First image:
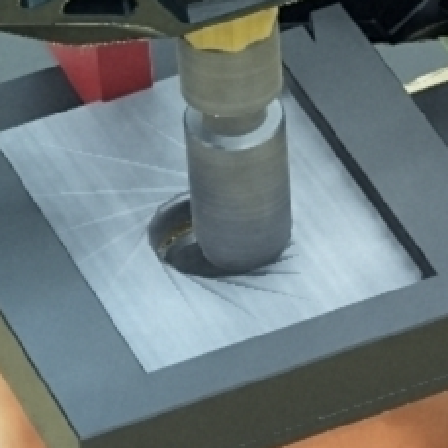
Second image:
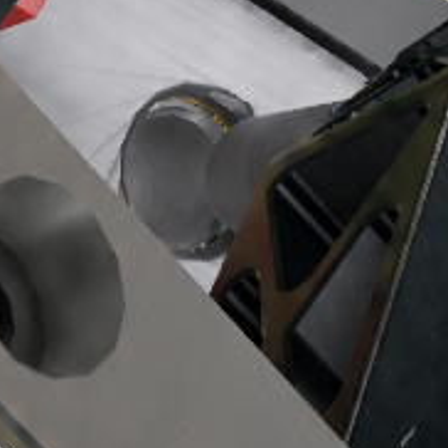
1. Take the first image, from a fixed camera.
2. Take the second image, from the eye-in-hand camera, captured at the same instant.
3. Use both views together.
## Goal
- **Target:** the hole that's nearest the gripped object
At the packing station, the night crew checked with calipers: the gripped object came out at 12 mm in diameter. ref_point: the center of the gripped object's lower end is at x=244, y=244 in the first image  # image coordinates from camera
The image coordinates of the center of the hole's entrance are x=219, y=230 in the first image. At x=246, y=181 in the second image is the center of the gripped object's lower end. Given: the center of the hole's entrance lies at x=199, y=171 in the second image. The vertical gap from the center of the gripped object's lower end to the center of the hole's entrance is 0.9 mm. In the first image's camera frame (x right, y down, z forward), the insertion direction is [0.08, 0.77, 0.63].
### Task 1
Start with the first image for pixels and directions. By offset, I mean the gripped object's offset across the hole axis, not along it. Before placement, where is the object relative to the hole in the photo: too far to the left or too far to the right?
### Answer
It's too far to the right.

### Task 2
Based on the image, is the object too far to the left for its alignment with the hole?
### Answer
No

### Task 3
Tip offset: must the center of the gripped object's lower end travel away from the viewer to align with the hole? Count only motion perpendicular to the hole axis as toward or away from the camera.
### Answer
Yes
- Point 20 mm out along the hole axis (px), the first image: x=208, y=101
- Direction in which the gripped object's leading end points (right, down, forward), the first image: [0.08, 0.76, 0.64]
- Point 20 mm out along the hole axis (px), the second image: x=315, y=152
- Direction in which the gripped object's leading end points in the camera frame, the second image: [-0.56, 0.23, 0.79]
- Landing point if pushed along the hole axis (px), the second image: x=241, y=181
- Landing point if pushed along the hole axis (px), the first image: x=244, y=250
